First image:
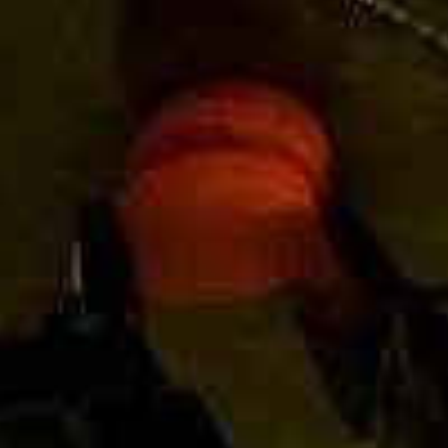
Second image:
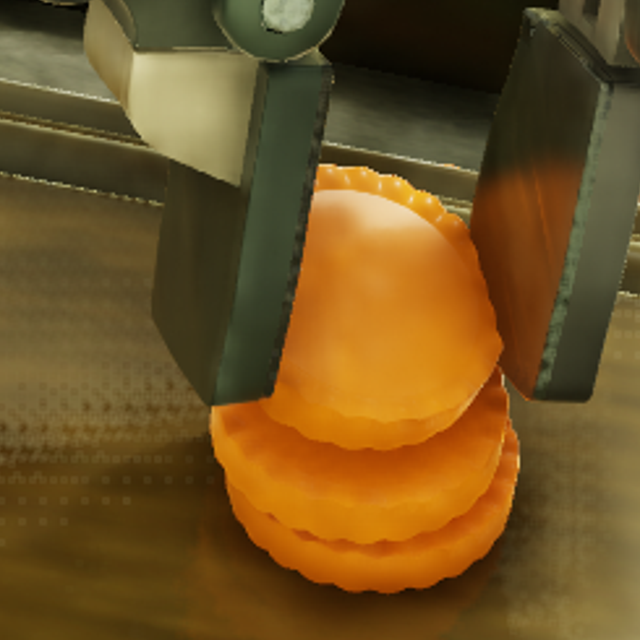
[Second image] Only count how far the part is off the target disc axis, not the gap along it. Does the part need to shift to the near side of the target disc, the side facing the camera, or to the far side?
near
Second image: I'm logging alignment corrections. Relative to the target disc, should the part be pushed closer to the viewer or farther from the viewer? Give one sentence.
It should be pushed closer to the viewer.
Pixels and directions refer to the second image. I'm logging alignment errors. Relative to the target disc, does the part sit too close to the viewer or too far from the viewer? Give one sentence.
It sits too far from the viewer.
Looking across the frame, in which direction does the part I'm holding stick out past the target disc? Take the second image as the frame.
To the left.
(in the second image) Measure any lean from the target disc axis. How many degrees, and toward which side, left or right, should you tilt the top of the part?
14 degrees, left
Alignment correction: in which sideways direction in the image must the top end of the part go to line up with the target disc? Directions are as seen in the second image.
Left
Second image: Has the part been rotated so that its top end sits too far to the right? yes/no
yes
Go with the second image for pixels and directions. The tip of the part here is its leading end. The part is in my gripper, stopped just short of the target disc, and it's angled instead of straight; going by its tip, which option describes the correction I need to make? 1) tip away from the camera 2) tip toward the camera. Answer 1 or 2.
2
